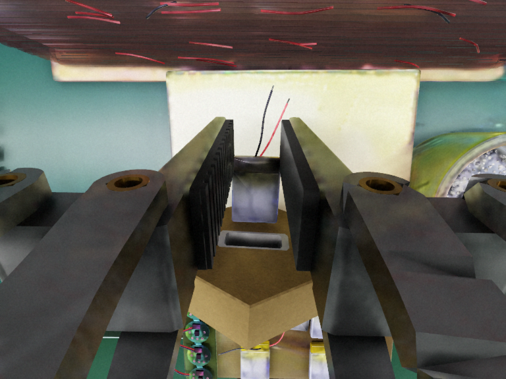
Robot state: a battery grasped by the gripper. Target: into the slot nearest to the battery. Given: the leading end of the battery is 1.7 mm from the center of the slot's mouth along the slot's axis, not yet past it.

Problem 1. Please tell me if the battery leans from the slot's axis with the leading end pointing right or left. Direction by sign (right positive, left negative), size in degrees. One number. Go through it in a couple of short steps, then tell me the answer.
Leading end at (254, 220)
50 mm back along its center line: (259, 103)
If it were straight, that would be at (260, 105)
The difference has a component of 1.2 px left
At about 2.69 px/mm, that's 1.2 / 2.69 = 0.4 mm
Its back end leans asin(0.4 / 50) = 0° that way
So: 0
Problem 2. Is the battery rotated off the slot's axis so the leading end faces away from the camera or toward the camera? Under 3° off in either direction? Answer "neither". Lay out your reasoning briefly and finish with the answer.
If it were straight, the battery would be seen about 56° from end-on
It's seen about 64° from end-on
Its back end leans 64 - 56 = 8° away from the camera, so its leading end points toward the camera
So: toward
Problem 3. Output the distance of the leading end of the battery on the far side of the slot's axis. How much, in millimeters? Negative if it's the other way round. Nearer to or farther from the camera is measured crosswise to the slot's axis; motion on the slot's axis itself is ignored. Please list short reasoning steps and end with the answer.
Leading end at (254, 220), slot at (253, 239)
Gap along the axis ≈ 1.7 mm
Pushed straight in, it lands at (254, 223)
Its miss has a component of 16.0 px away from the camera
Scale that way ≈ 1.4 px/mm
Offset = 16.0 / 1.4 = 11.4 mm
So: 11.4
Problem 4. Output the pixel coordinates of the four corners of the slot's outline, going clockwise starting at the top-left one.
(226, 232), (281, 235), (282, 248), (223, 245)
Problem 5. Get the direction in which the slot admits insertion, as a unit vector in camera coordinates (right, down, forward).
[-0.04, 0.88, 0.46]
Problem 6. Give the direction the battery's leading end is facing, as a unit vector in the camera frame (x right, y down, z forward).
[-0.04, 0.94, 0.33]
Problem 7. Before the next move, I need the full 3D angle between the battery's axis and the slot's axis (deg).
9°
